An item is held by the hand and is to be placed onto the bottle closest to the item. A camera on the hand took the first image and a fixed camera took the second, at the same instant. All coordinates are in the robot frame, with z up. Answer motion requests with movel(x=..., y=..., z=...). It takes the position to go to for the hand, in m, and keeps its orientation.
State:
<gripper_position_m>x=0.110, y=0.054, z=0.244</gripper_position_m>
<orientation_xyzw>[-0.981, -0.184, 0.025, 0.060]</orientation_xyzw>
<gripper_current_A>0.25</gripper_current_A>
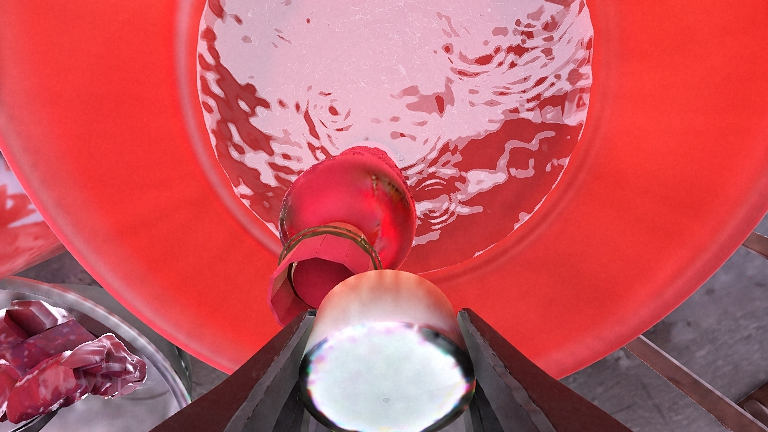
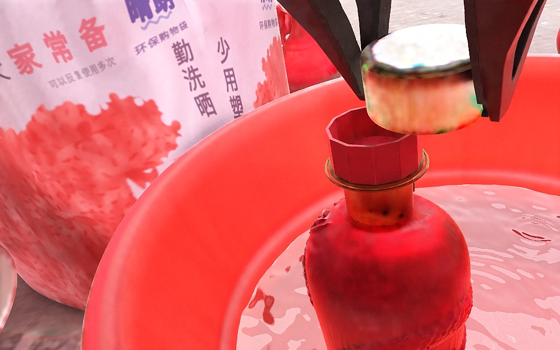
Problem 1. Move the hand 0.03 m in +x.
movel(x=0.140, y=0.054, z=0.244)
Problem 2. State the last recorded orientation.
[-0.981, -0.184, 0.025, 0.060]
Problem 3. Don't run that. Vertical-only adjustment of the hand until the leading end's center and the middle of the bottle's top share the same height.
movel(x=0.110, y=0.054, z=0.231)
